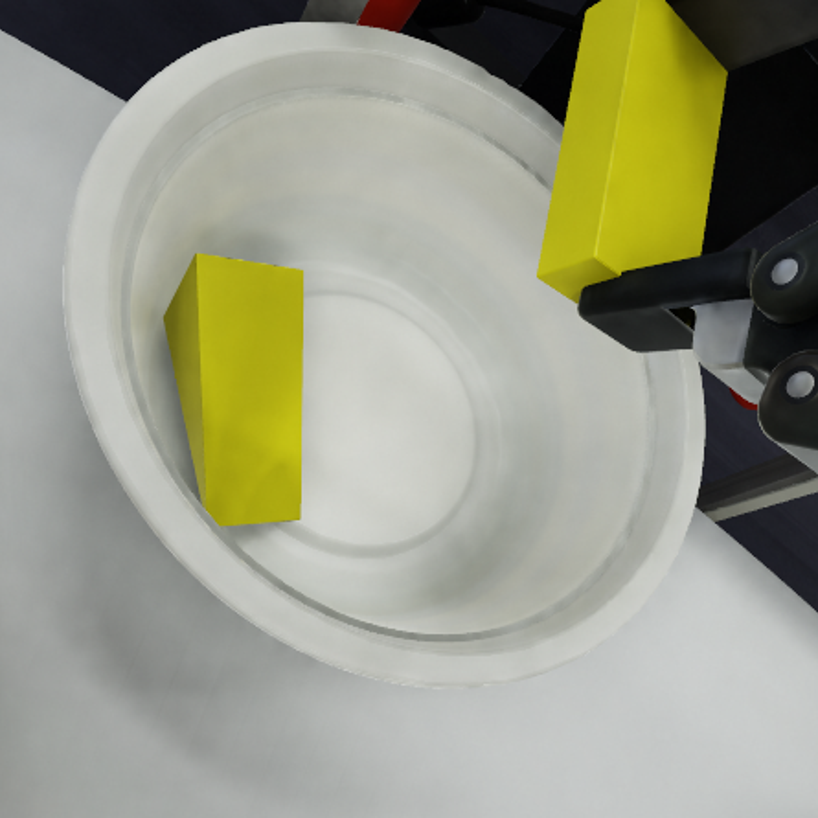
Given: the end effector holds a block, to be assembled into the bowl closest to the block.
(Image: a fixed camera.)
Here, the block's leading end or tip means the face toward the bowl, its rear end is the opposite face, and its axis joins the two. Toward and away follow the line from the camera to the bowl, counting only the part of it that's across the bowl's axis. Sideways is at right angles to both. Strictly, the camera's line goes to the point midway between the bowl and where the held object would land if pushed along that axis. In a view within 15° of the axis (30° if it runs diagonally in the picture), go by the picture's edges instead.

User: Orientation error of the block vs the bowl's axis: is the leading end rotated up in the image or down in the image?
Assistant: Up
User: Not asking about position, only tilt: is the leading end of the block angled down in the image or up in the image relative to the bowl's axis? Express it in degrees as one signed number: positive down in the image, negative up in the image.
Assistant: -15.1
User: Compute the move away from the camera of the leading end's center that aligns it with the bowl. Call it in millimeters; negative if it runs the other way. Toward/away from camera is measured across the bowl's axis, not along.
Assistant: -30.3
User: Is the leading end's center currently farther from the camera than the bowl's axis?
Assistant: Yes
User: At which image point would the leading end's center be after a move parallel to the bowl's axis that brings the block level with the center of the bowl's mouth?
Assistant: x=517, y=262
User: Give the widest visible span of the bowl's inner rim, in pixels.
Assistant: 653
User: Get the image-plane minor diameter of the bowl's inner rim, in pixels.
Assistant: 516
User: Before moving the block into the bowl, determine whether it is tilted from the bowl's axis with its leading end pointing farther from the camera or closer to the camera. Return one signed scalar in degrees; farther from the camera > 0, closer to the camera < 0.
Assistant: -1.0
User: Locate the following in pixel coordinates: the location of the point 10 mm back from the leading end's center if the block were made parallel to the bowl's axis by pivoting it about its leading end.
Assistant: x=640, y=151
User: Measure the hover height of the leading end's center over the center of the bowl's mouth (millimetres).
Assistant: 35.5
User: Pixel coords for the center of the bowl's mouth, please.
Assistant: x=451, y=338
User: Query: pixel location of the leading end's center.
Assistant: x=608, y=179
